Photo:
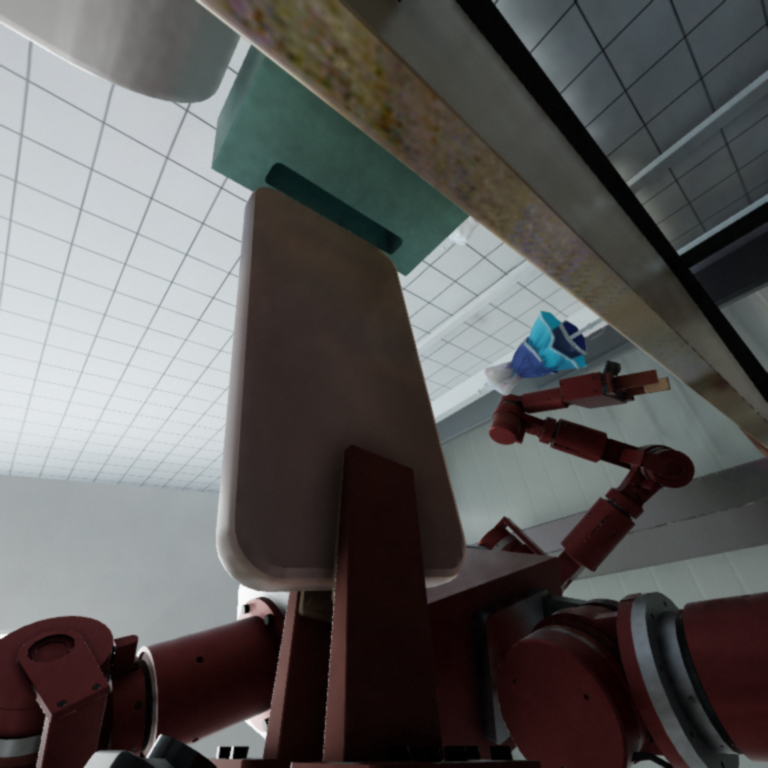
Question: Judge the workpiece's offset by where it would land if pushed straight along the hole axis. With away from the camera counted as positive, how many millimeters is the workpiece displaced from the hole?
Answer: -2.9 mm
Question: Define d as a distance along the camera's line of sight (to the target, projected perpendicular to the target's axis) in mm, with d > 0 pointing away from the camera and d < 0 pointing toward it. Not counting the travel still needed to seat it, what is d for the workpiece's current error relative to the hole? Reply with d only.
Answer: -2.9
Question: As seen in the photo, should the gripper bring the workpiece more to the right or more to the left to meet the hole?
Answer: It should bring it more to the right.
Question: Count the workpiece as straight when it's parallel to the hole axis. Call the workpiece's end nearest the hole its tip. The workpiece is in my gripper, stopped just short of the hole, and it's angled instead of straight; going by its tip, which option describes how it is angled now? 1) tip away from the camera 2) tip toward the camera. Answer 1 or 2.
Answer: 1
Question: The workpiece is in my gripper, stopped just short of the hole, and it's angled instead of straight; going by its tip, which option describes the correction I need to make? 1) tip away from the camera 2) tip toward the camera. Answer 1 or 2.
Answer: 2
